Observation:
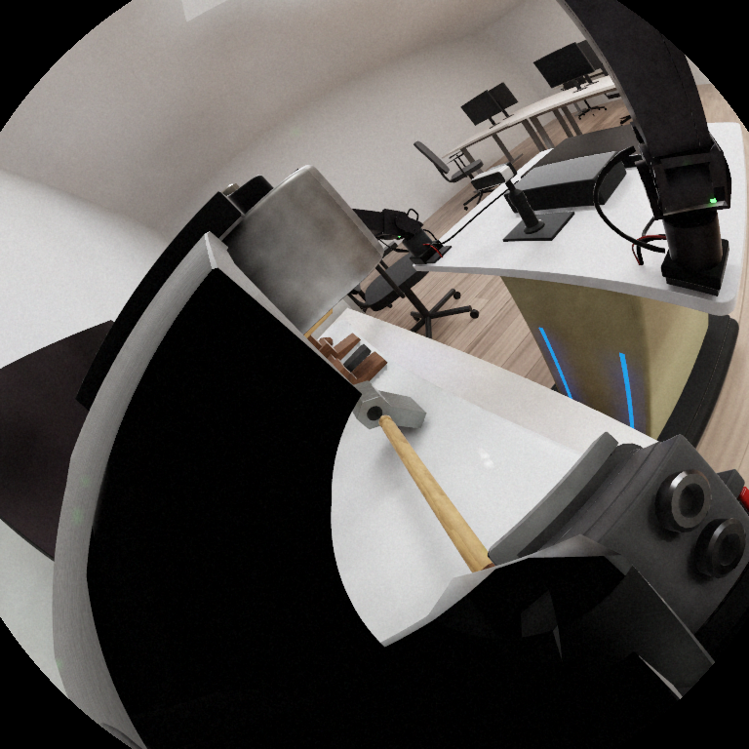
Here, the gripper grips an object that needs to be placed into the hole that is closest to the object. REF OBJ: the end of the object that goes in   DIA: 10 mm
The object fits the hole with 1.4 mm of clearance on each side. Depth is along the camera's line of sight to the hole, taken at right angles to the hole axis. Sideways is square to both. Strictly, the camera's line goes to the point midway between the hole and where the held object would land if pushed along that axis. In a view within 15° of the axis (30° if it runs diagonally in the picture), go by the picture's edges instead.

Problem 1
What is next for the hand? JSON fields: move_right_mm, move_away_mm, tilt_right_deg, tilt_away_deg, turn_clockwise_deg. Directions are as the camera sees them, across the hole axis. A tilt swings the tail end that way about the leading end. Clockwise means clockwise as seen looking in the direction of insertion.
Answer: {"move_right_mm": -3.2, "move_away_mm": -5.0, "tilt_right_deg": 1, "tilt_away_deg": 5, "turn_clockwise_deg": 0}
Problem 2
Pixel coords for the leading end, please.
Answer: [383, 418]
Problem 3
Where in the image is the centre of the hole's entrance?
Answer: [374, 413]
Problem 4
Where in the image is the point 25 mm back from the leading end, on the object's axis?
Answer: [393, 433]
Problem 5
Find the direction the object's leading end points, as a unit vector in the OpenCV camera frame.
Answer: [-0.24, -0.28, 0.93]
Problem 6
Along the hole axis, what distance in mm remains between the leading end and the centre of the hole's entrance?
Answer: 5.2 mm
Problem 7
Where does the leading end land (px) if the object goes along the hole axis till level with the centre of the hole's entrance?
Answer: [381, 415]
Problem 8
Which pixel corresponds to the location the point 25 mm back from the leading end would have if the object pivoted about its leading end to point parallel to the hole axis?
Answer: [395, 434]
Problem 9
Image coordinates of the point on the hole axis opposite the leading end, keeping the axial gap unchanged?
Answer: [376, 416]
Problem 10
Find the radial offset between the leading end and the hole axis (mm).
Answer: 6.0 mm
